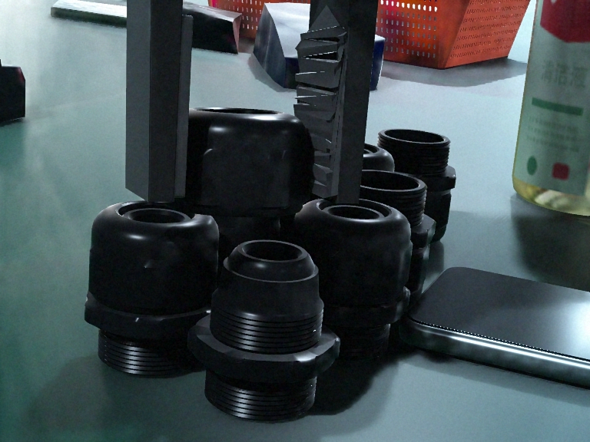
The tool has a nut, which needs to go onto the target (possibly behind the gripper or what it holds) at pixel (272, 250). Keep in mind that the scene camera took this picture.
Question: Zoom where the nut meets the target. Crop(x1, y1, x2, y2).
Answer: crop(60, 30, 350, 320)
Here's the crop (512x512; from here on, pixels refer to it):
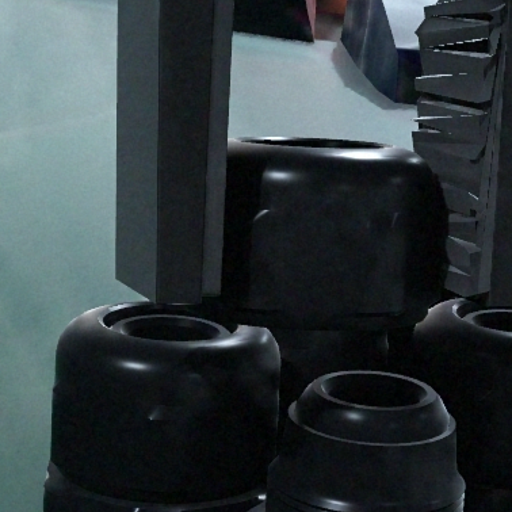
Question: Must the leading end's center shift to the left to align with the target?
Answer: no
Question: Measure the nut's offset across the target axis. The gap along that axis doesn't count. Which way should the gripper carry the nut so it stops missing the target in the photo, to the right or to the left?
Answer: It should carry it to the right.
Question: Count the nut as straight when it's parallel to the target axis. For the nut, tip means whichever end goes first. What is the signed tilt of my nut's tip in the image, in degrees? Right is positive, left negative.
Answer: 2°
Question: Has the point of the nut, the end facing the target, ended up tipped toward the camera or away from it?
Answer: Toward the camera
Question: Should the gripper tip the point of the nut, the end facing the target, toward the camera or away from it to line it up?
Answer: Away from it
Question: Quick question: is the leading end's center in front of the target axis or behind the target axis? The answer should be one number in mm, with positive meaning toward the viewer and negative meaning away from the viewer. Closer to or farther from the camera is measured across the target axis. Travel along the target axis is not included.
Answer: +3.6
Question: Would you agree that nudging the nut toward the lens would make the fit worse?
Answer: Yes
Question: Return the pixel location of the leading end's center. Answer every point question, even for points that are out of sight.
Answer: (306, 311)
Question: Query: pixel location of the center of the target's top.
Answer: (374, 389)
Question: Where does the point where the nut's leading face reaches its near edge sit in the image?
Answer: (302, 331)
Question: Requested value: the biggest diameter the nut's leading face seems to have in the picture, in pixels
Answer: 243 px
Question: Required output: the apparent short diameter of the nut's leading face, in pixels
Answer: 37 px
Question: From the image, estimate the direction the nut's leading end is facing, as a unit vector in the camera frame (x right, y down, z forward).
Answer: [-0.05, 0.99, 0.16]
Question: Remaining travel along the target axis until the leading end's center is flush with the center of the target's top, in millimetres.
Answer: 13.1 mm
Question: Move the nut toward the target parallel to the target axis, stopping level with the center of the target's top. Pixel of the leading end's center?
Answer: (300, 390)
